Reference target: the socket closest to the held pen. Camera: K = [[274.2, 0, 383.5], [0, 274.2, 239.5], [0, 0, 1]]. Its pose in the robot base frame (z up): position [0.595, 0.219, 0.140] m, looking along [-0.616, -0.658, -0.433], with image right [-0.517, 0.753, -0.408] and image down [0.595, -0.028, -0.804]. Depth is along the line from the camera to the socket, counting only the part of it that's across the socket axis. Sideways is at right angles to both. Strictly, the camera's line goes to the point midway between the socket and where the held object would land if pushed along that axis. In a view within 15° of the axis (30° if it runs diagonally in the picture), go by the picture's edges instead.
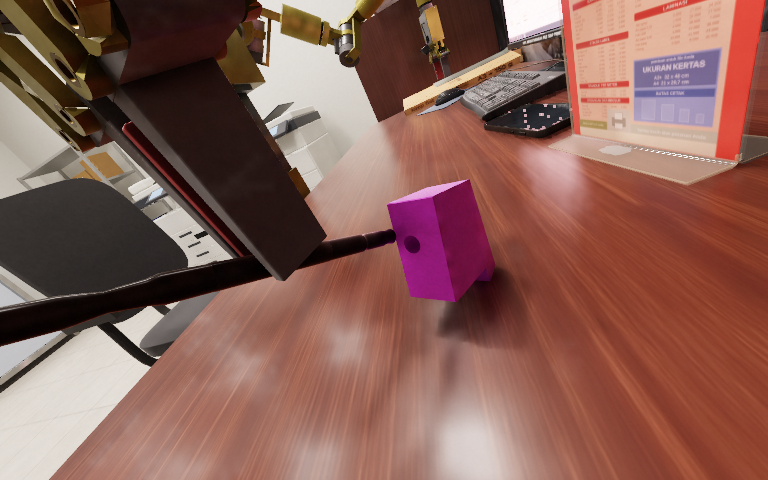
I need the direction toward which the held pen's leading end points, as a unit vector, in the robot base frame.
[-0.89, -0.01, -0.46]
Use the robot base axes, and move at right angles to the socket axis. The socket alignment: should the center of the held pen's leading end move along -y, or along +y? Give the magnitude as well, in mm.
9.8 mm +y
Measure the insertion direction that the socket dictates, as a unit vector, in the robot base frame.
[-0.96, 0.00, -0.29]
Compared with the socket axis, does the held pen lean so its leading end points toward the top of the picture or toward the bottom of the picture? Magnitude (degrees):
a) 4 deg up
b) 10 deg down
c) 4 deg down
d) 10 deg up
b
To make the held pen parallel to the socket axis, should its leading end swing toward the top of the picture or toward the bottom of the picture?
Up
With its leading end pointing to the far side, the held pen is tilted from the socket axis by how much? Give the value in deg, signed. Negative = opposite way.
5
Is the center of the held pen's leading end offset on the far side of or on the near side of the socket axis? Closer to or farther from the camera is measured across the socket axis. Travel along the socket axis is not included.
Far side
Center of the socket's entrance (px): (411, 244)
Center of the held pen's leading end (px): (391, 236)
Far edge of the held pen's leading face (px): (386, 239)
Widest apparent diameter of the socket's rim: 19 px
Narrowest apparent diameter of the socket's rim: 15 px
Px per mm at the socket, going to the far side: 1.4
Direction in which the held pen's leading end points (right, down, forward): [0.64, -0.16, 0.75]
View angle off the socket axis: 40 deg
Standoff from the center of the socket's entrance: 3.4 mm
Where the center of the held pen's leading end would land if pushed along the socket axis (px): (395, 234)
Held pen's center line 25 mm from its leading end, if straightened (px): (360, 253)
